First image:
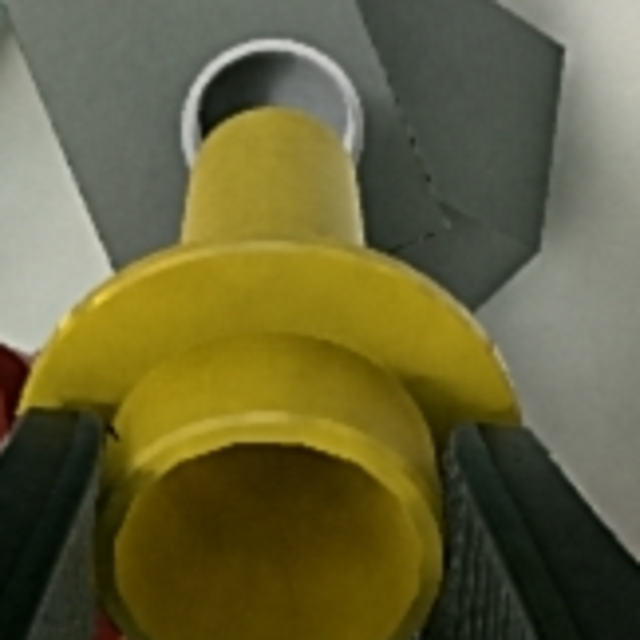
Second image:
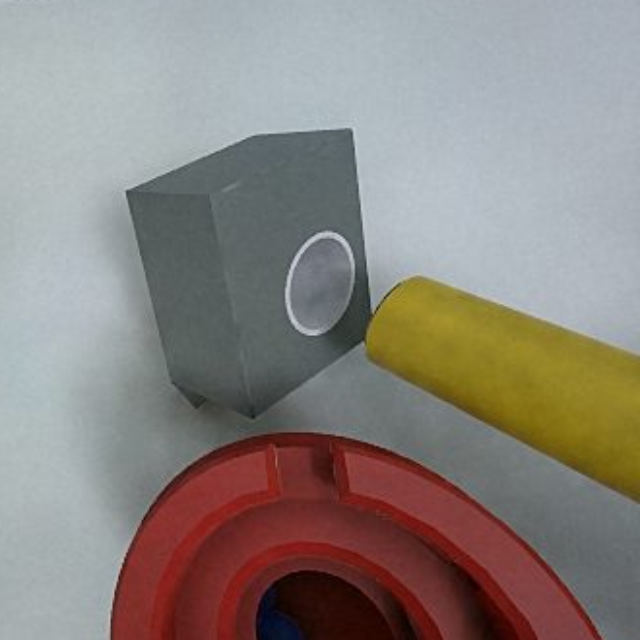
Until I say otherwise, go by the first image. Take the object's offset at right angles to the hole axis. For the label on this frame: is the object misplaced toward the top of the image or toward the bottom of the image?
Bottom
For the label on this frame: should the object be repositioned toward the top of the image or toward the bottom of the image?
Top
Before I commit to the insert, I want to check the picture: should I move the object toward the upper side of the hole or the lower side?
Move it toward the upper side in the picture.
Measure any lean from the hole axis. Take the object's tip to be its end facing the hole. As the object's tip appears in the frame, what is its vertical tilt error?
Tip tilted up
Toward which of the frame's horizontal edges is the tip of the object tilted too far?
Toward the top edge
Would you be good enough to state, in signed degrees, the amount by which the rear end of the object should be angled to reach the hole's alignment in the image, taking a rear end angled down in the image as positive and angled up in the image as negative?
-13°
